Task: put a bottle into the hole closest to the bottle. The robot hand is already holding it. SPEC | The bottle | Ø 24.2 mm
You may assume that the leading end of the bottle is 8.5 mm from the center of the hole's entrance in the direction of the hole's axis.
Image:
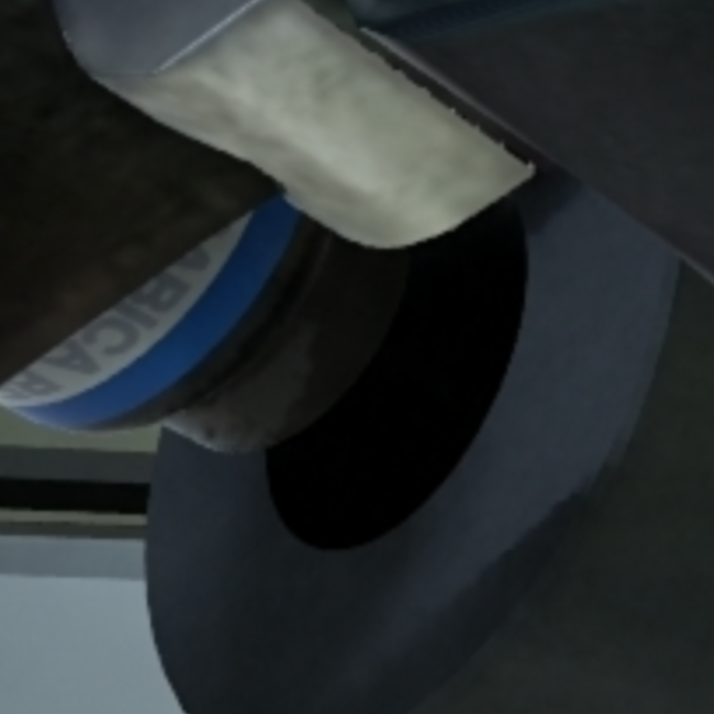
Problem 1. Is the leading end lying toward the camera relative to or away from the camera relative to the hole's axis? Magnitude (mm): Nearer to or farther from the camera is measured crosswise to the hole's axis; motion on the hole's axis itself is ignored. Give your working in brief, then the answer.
Leading end at x=290, y=312, hole at x=392, y=353
Gap along the axis ≈ 8.5 mm
Pushed straight in, it lands at x=408, y=357
Its miss has a component of 16.0 px toward the camera
Scale that way ≈ 8.47 px/mm
Offset = 16.0 / 8.47 = 1.9 mm
=> toward, 1.9 mm
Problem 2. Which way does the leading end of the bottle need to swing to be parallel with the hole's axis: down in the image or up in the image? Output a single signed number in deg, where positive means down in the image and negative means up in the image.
-8
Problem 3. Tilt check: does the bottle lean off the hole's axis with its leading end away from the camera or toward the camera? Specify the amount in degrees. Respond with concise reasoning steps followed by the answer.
If it were straight, the bottle would be seen about 61° from end-on
It's seen about 55° from end-on
Its back end leans 61 - 55 = 6° toward the camera, so its leading end points away from the camera
=> away, 6°
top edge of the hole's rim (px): x=476, y=168
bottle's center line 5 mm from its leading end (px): x=228, y=276
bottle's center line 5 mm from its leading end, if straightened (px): x=217, y=284
